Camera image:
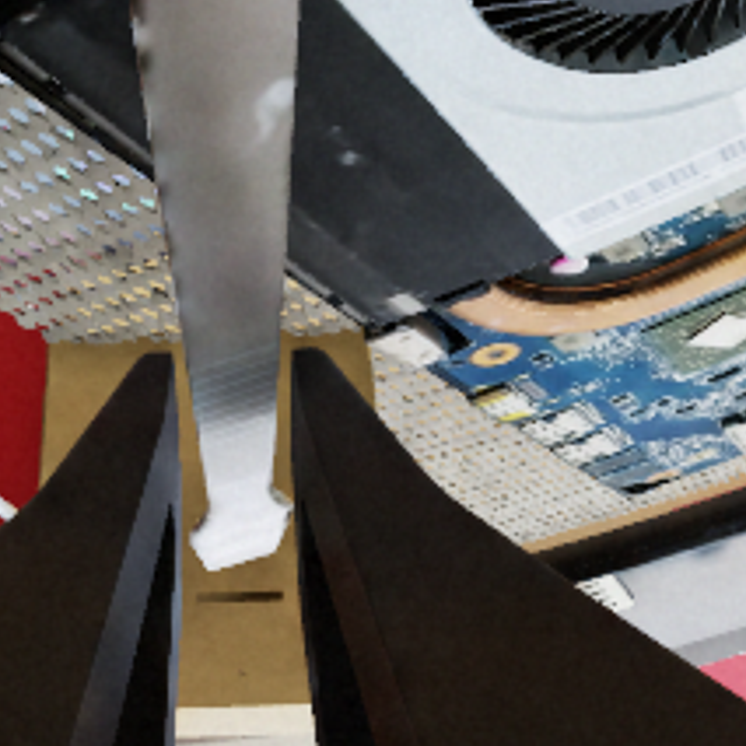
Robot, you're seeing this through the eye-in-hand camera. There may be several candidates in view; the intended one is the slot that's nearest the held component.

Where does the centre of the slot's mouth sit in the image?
(239, 597)

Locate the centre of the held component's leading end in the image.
(241, 560)

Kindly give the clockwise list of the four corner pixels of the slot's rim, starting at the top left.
(196, 593), (282, 590), (283, 600), (196, 603)

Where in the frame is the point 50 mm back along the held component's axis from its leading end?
(234, 419)

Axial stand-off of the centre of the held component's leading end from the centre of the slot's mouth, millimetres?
19.8 mm

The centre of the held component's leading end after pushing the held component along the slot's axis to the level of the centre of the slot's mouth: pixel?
(243, 596)

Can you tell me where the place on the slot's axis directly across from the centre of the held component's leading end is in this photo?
(237, 561)

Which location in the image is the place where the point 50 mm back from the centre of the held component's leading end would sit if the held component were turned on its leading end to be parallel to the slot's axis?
(236, 417)

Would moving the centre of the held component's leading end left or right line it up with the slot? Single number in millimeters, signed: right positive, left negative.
-0.6

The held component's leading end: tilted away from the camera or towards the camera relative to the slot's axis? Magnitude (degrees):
0°

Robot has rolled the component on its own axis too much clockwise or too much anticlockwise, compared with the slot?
anticlockwise

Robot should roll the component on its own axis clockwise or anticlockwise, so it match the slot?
clockwise

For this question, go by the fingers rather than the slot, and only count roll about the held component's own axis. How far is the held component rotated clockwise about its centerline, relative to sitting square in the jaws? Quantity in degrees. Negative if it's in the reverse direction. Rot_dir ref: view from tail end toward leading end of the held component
-18

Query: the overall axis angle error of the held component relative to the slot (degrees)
0°
